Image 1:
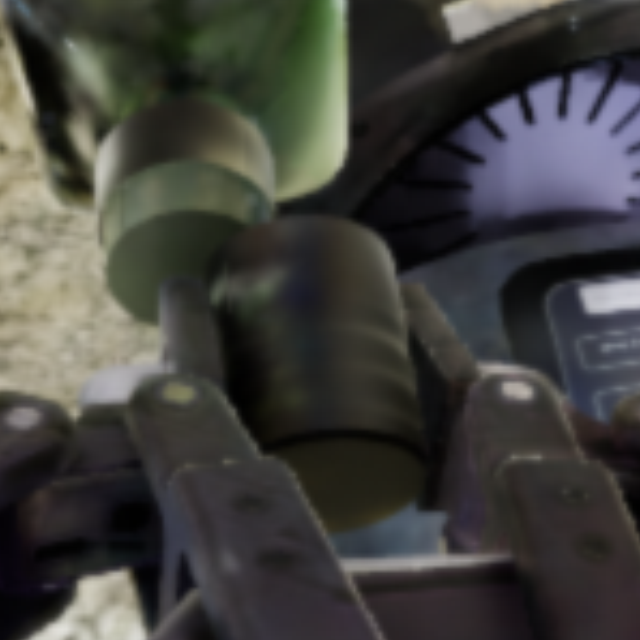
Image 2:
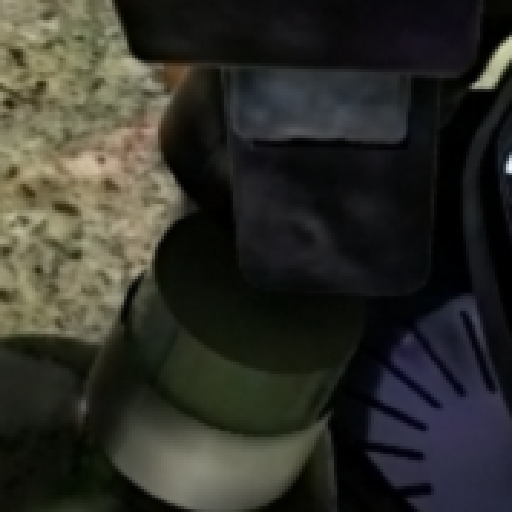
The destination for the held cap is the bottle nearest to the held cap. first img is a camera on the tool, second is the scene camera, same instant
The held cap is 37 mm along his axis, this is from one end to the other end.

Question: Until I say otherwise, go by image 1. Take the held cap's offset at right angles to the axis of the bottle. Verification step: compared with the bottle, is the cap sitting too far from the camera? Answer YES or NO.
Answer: NO

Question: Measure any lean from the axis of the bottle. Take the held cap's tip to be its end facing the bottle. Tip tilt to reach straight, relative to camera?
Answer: 6° away from the camera.

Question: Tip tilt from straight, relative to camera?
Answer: 6° toward the camera.

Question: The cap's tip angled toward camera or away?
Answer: toward

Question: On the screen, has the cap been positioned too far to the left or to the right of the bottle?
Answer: It has been positioned too far to the right.

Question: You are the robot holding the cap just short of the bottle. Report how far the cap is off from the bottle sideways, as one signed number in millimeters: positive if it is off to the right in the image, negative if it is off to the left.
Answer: +17.2 mm
